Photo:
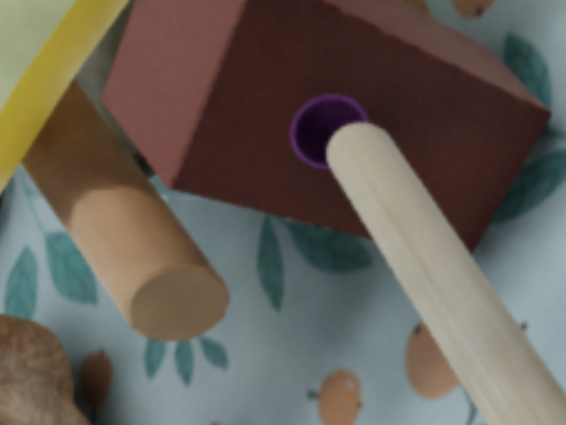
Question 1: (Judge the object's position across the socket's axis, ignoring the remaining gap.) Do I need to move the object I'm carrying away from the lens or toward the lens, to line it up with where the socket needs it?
I need to move it away from the lens.
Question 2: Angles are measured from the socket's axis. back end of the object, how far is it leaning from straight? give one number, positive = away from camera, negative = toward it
-9°
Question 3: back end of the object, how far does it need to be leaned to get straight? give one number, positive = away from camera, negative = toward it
+9°
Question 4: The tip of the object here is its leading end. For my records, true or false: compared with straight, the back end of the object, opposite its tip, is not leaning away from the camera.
True
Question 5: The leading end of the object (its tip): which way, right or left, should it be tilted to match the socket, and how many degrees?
Left, 5°
